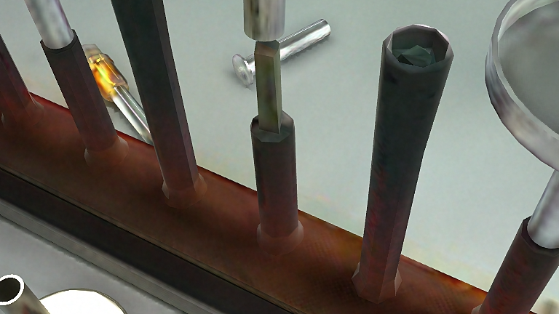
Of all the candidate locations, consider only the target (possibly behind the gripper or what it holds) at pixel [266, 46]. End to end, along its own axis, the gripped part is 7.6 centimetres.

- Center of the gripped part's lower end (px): (264, 29)
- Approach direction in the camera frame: [0.05, 0.59, 0.80]
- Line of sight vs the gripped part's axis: 55 degrees
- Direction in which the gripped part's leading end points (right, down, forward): [-0.03, 0.70, 0.72]
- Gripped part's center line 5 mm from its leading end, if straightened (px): (263, 16)
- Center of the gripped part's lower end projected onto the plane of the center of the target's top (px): (266, 47)
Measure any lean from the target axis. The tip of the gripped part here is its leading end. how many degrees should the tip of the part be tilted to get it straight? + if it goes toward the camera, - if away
-7°
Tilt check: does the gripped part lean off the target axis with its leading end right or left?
Left
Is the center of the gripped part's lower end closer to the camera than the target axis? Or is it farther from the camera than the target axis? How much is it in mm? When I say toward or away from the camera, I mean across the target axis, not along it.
Closer, 0.5 mm
